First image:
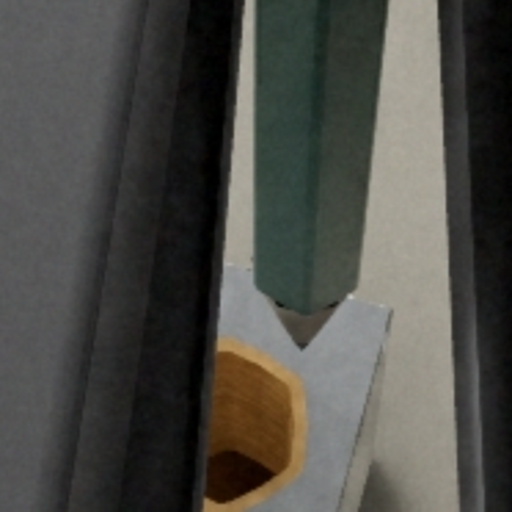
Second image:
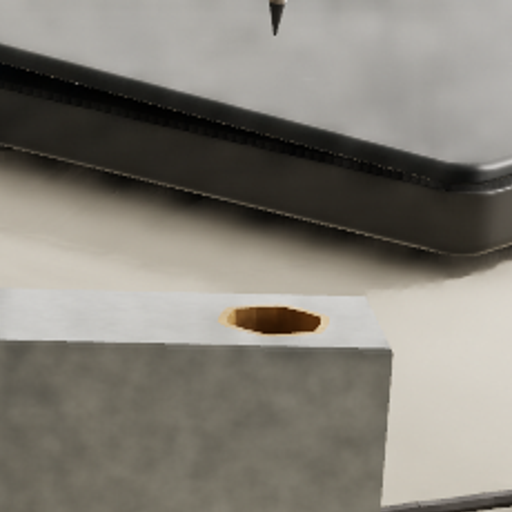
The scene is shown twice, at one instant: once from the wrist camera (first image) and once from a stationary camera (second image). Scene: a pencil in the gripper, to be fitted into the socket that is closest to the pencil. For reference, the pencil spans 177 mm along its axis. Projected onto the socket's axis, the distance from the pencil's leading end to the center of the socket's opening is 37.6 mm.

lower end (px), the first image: [301, 347]
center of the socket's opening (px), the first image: [223, 426]
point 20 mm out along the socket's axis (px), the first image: [220, 354]
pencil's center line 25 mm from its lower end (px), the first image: [308, 221]
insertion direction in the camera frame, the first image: [-0.04, 0.50, 0.86]
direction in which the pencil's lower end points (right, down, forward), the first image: [-0.04, 0.51, 0.86]
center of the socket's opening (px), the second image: [273, 320]
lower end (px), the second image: [274, 35]
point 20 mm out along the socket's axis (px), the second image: [283, 165]
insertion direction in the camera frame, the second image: [-0.04, 0.94, 0.33]
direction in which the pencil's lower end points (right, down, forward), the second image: [-0.05, 0.94, 0.33]
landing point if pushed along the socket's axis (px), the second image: [255, 336]
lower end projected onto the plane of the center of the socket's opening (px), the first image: [295, 485]
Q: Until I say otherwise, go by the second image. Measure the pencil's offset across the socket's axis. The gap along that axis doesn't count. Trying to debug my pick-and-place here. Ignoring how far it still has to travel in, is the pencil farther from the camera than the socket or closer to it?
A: Closer
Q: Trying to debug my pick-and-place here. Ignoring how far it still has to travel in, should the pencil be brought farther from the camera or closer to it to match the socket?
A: Farther
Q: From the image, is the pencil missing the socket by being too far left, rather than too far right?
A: Yes
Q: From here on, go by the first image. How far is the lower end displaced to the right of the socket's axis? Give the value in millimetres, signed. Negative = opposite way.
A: 6.1
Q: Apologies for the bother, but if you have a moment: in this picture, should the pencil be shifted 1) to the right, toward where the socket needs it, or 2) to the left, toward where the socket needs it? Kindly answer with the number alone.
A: 2
